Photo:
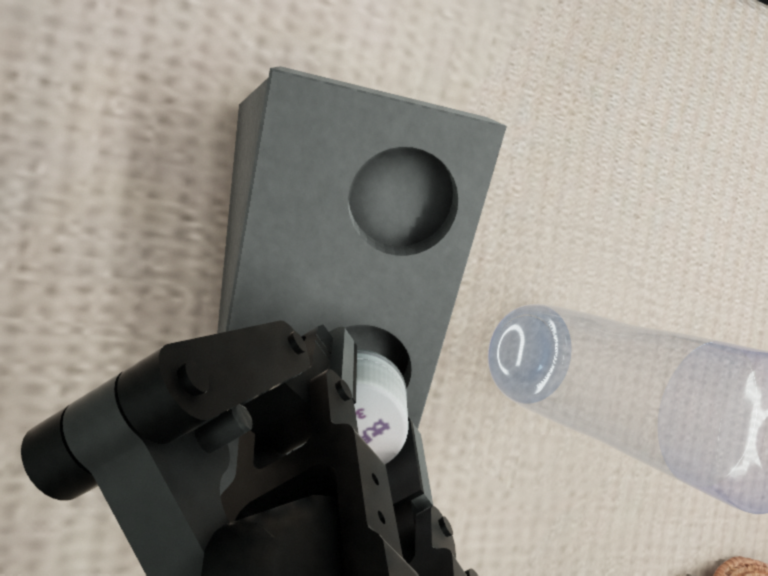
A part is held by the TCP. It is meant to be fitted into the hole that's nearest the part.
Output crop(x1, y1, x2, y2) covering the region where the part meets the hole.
crop(220, 290, 440, 510)
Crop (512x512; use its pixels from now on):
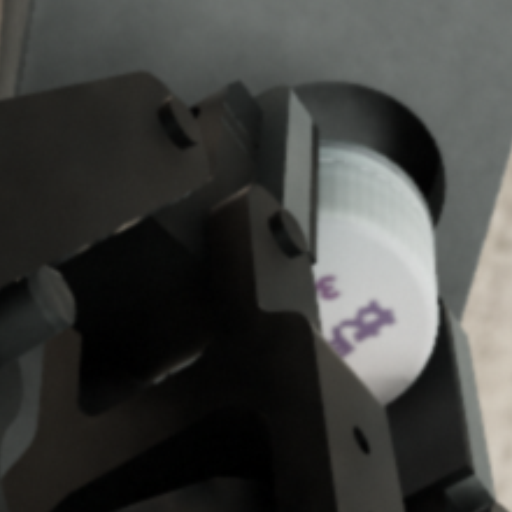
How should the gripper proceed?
Shift the part 0.0019 m right and 0.0034 m farther from the camera. Then guide it straight in.
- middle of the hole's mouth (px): (328, 189)
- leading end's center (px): (316, 243)
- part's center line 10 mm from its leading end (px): (315, 283)
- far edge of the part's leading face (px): (319, 344)
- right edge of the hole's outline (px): (446, 185)
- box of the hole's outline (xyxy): [210, 81, 445, 292]
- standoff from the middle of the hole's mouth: 0.0217 m
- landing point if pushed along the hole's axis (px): (314, 169)
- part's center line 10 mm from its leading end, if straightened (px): (316, 283)
